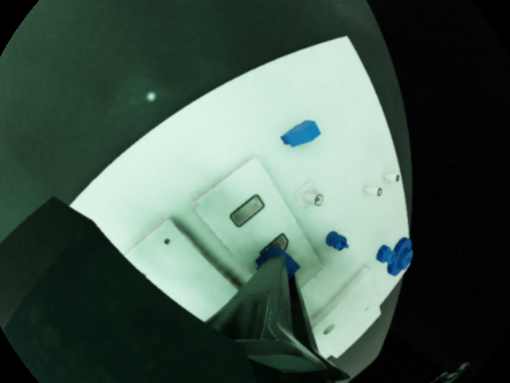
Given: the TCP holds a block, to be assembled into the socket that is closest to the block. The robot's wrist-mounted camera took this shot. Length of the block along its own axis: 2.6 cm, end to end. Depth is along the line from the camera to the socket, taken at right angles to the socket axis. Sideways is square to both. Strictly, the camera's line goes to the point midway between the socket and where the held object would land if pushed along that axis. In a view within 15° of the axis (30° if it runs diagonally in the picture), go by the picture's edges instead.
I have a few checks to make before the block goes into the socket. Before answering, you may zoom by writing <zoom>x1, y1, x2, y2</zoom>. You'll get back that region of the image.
<zoom>230, 210, 330, 310</zoom>
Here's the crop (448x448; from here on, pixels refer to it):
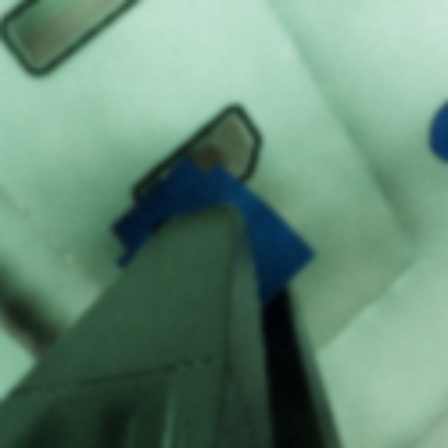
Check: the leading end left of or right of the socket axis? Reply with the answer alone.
left
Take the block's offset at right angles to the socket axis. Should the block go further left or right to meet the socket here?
right
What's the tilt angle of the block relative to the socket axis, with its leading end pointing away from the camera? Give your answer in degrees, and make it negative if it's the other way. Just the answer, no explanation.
0
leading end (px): (161, 205)
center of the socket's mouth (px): (204, 173)
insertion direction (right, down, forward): [-0.37, -0.16, 0.91]
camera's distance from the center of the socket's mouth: 14.5 cm
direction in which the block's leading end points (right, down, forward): [-0.36, -0.16, 0.92]
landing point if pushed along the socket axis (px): (161, 204)
